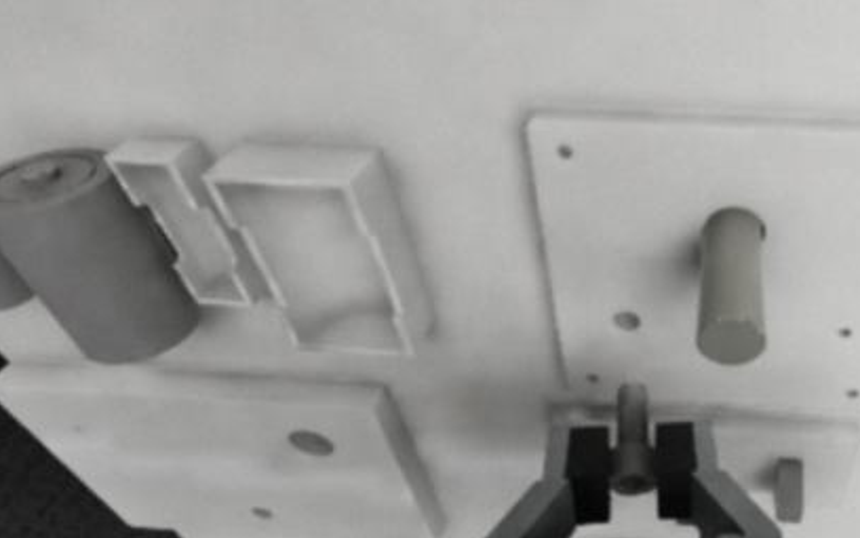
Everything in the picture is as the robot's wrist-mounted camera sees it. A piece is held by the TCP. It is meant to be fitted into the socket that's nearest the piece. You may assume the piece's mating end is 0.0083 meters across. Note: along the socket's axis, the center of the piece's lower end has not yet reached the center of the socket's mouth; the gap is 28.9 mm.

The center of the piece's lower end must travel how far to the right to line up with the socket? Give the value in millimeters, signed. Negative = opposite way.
-5.4
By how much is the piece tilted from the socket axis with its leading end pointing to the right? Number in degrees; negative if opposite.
-8
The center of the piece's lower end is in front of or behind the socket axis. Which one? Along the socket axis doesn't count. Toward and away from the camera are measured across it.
in front
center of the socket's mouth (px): (626, 321)
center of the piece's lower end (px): (632, 390)
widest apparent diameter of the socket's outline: 26 px
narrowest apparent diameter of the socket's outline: 18 px
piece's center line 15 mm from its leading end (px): (633, 437)
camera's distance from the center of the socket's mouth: 20.4 cm
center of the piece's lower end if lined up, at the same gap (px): (612, 393)
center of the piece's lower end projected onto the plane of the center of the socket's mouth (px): (644, 318)
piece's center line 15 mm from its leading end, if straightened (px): (625, 435)
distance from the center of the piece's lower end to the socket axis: 6.1 mm
